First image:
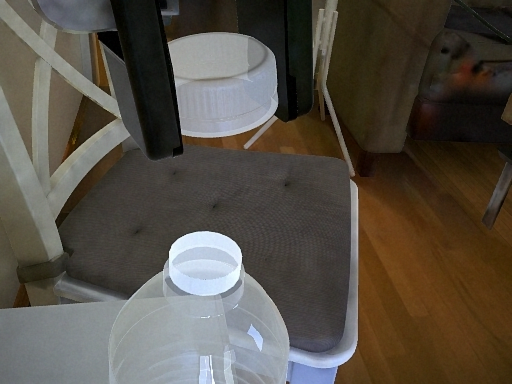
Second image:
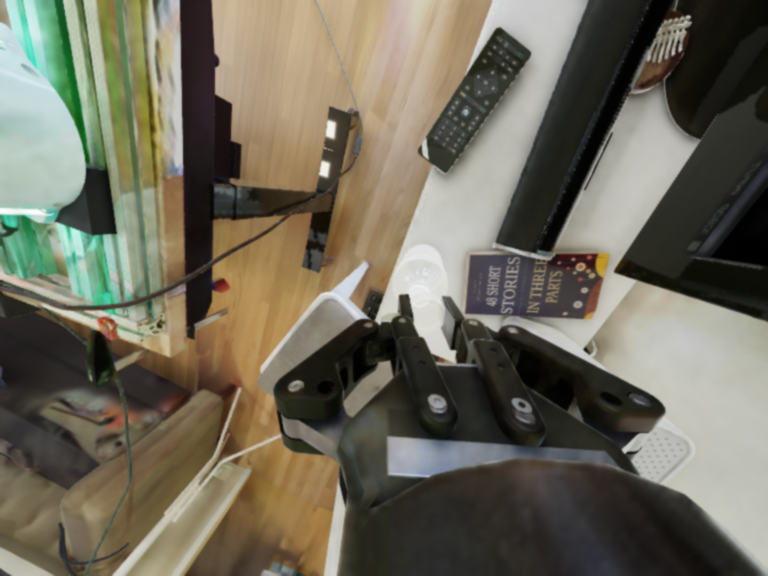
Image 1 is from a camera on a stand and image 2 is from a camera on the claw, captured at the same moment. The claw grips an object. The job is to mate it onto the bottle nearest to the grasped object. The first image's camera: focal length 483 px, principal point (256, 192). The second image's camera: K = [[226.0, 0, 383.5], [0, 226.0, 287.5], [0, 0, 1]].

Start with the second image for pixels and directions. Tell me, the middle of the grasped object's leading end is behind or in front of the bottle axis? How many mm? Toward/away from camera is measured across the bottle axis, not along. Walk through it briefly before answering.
The second image: leading end at (424, 310), bottle at (418, 297)
The first image: leading end at (215, 103), bottle at (205, 253)
Let g be the gap along the axis, d the offset away from the second image's camera, and s the offset to the right in the second image
s ≈ 4.8 mm
In the second image it looks 9.2 mm out along the axis: 0.34 g + 0.94 d - 0.03 s = 9.2
In the first image it looks 33.1 mm out along the axis: 0.75 g + 0.58 d - 0.31 s = 33.1
Solving: g = 53.4 mm, d = -9.4 mm
Answer: 9.4 mm in front

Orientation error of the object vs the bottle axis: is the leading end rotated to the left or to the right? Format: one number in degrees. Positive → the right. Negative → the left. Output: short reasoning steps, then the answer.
Leading end at (424, 310)
10 mm back along its center line: (426, 316)
If it were straight, that would be at (423, 316)
The difference has a component of 2.5 px to the right
At about 1.48 px/mm, that's 2.5 / 1.48 = 1.7 mm
Its tail end leans asin(1.7 / 10) = 10° that way, so its leading end points to the left
Answer: -10

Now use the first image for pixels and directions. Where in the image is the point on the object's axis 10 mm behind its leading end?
(211, 61)

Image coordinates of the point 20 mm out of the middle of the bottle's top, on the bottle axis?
(209, 199)

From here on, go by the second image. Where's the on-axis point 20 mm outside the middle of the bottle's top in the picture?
(418, 304)

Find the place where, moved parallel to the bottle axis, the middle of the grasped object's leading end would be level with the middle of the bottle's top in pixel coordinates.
(424, 288)

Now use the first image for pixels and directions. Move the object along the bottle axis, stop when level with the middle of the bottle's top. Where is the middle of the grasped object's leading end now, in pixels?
(204, 278)
